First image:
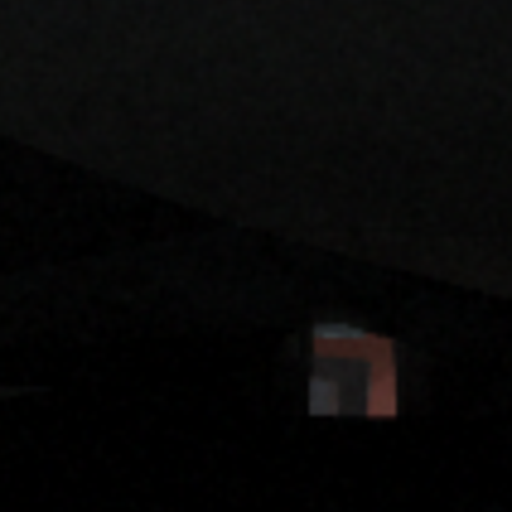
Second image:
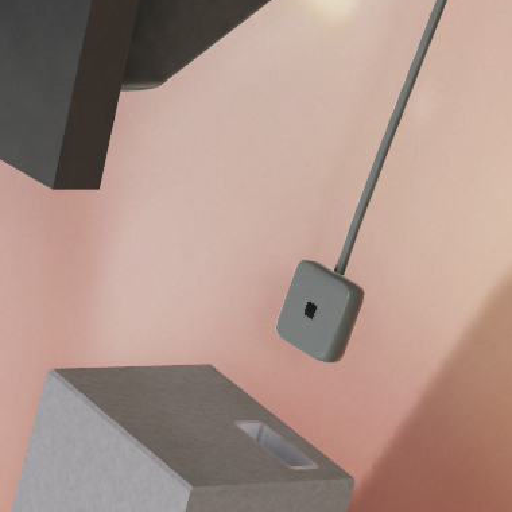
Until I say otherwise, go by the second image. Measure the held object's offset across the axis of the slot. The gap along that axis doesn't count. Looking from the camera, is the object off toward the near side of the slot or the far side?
Near side

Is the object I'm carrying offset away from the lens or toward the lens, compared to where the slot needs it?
It's offset toward the lens.

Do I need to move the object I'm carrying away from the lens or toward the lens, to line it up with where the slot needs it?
I need to move it away from the lens.

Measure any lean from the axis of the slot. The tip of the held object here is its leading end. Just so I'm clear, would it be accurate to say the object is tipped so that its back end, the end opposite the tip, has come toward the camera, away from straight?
No

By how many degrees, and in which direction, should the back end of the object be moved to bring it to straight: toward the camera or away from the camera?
7°, toward the camera

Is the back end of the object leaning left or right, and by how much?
Right, 4°
